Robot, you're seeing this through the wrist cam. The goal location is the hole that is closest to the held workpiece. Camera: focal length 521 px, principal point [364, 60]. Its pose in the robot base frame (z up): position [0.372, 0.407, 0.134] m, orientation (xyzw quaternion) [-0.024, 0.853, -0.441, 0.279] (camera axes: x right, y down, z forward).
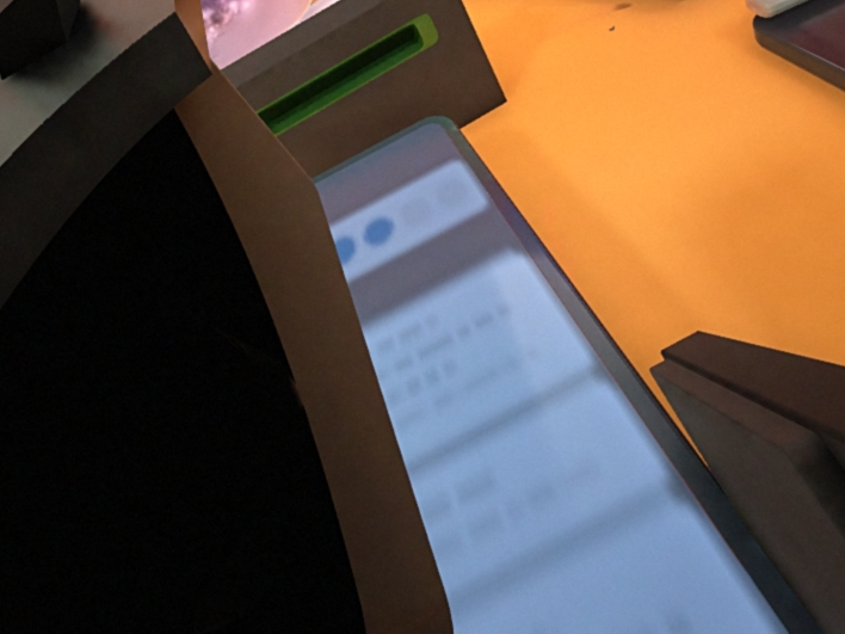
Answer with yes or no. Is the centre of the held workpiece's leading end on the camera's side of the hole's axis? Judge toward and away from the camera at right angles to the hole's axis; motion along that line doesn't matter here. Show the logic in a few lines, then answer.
Leading end at [356, 165], hole at [336, 83]
Gap along the axis ≈ 28.6 mm
Pushed straight in, it lands at [340, 121]
Its miss has a component of 36.8 px away from the camera
Scale that way ≈ 2.35 px/mm
Offset = 36.8 / 2.35 = 15.7 mm
=> no
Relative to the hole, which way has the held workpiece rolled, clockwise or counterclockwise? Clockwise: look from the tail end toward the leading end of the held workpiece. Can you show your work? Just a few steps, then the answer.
Across its leading end, its midline runs from [274, 208] to [437, 121]
Matched to the hole, that would run from [276, 210] to [436, 118]
So it's rolled about 2° clockwise
=> clockwise
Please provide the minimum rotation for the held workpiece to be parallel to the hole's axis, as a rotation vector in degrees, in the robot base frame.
[0, 0, 0]
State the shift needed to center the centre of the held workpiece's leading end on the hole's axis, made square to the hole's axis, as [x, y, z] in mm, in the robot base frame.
[-5.3, -3.5, 14.7]
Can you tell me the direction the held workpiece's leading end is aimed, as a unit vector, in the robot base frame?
[0.54, -0.84, -0.01]
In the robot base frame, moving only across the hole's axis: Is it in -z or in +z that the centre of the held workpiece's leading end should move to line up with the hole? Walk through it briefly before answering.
Move right ≈ 3.5 mm, along [-0.82, -0.54, -0.19]
Move away from the camera ≈ -15.6 mm, along [0.16, 0.10, -0.98]
z: 3.5 × -0.19 + -15.6 × -0.98 = 14.6 mm
=> +z
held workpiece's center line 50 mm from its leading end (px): [397, 284]
